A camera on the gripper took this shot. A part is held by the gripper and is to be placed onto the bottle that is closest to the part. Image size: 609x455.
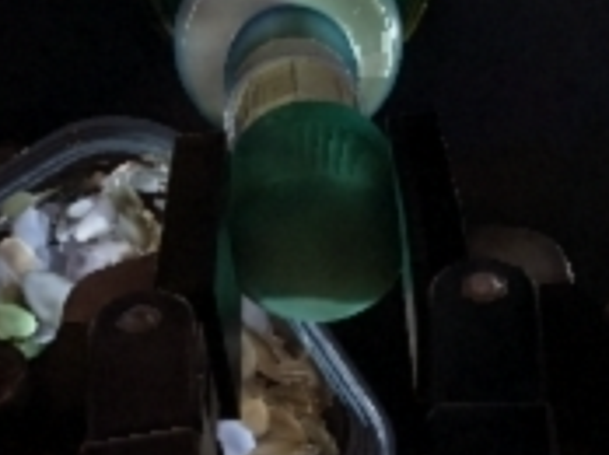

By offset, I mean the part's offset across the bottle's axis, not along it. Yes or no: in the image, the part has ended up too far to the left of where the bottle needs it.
No

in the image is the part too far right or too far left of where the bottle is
too far right

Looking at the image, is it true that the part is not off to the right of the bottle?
No

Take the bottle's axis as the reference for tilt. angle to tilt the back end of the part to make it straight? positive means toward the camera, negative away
+10°
